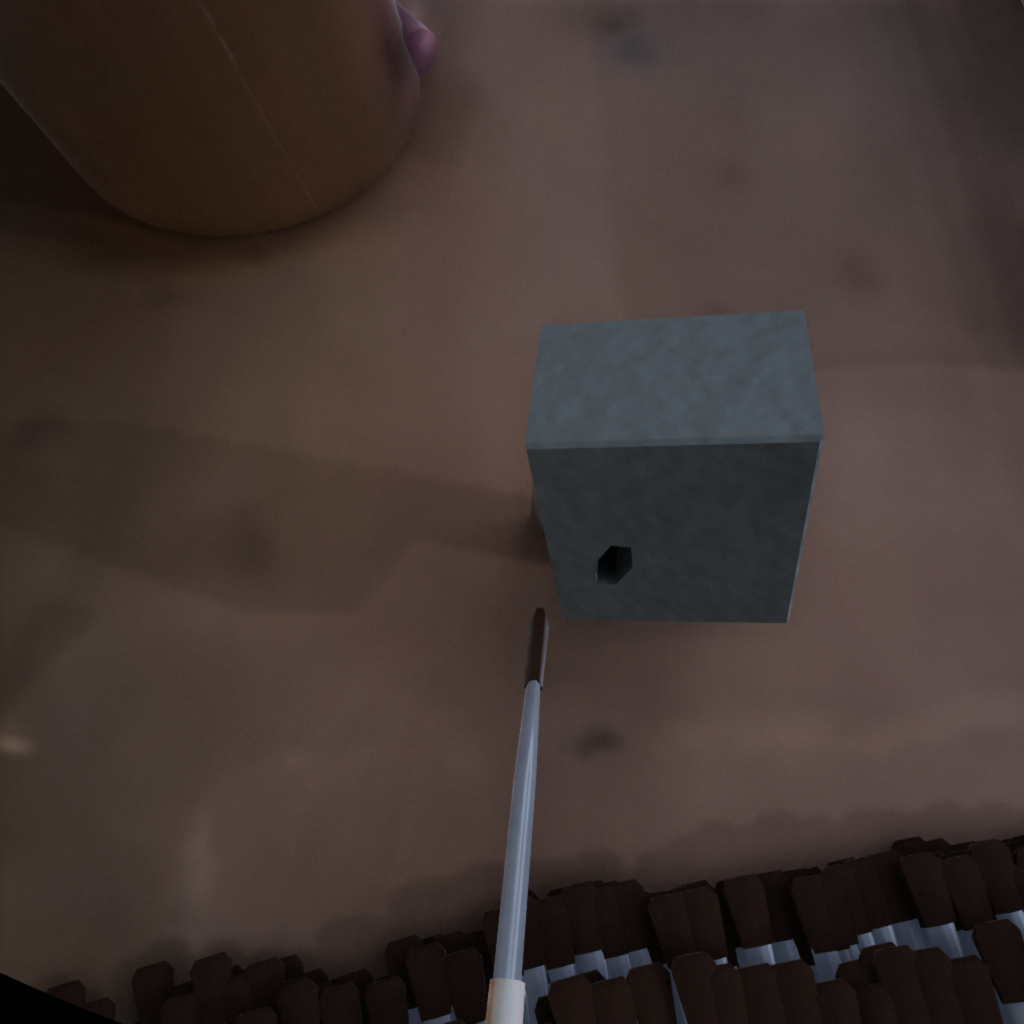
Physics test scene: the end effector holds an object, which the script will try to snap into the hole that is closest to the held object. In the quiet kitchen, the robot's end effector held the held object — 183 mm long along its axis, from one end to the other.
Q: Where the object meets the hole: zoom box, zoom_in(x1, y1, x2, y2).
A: zoom_in(410, 450, 770, 810)
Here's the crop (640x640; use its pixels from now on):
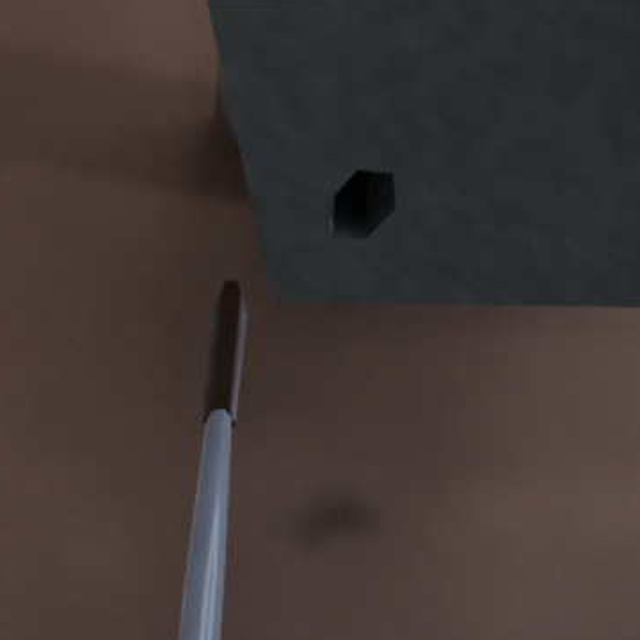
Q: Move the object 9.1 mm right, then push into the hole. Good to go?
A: Yes. It's already straight, so go ahead.
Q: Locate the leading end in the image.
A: [230, 294]
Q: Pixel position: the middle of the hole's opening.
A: [361, 205]
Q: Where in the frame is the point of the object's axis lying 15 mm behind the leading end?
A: [212, 493]
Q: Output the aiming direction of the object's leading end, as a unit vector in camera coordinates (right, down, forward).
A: [0.10, -0.79, 0.60]
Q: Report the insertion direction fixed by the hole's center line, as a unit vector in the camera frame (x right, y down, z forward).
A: [0.11, -0.78, 0.61]
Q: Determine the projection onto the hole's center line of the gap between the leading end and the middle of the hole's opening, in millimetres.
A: 9.0
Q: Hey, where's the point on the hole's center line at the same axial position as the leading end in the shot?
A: [356, 309]
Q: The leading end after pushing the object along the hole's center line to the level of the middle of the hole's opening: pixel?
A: [241, 191]
